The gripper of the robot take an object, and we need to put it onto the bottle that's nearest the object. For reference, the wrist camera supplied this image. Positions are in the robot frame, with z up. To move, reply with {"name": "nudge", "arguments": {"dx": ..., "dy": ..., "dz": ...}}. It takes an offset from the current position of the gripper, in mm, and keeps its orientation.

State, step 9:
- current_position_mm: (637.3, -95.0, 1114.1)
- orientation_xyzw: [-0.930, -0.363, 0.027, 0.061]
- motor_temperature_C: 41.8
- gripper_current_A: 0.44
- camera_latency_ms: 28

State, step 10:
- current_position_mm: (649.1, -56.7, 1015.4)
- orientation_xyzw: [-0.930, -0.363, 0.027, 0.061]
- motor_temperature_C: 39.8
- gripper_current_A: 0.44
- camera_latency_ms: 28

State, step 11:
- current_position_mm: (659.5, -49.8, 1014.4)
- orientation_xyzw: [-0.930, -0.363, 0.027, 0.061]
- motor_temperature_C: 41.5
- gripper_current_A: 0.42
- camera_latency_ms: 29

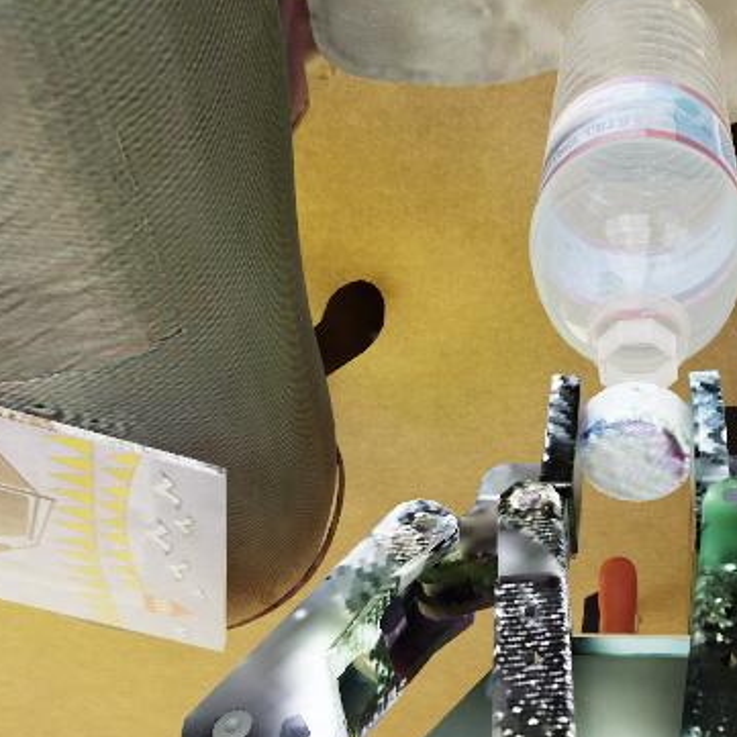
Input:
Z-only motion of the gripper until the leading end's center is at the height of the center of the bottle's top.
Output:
{"name": "nudge", "arguments": {"dx": 0.0, "dy": 0.0, "dz": -27.4}}
